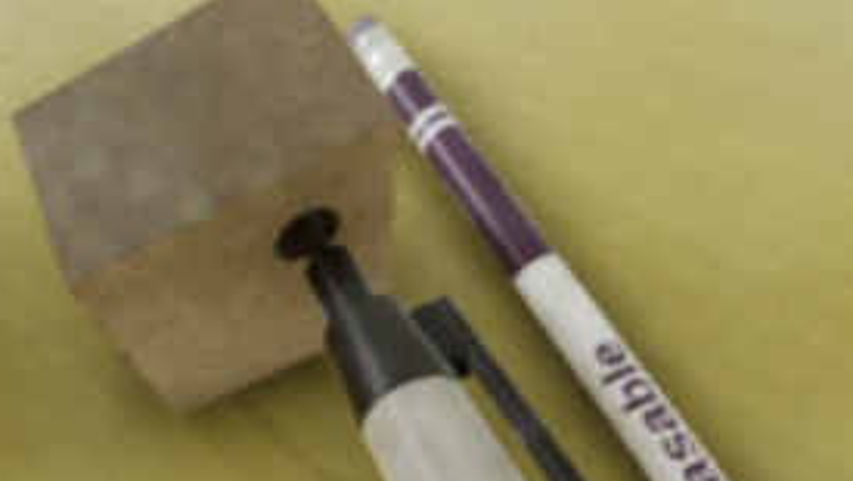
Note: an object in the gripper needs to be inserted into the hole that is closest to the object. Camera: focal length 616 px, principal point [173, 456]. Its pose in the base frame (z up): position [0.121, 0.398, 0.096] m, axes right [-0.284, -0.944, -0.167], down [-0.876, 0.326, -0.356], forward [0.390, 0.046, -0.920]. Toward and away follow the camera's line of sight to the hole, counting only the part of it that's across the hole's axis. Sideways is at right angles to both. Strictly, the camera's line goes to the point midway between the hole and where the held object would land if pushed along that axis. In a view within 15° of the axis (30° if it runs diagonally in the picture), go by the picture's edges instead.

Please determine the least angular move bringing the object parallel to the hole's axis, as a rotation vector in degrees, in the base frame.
[0, -15, 5]
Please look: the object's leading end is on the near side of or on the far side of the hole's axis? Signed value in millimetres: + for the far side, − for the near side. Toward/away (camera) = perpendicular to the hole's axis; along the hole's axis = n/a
-2
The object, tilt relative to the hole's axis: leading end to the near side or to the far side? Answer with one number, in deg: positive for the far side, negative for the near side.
16
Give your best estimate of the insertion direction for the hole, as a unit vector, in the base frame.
[1.00, 0.03, 0.00]
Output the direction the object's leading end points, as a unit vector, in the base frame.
[0.96, -0.05, -0.26]
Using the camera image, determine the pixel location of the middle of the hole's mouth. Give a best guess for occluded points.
[307, 235]
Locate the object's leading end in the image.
[326, 263]
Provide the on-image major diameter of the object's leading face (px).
51
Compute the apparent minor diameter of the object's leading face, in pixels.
36
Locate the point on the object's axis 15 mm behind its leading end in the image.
[375, 349]
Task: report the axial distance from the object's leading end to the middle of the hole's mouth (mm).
6
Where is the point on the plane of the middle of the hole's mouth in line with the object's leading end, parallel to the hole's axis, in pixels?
[305, 226]
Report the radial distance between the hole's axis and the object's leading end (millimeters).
2
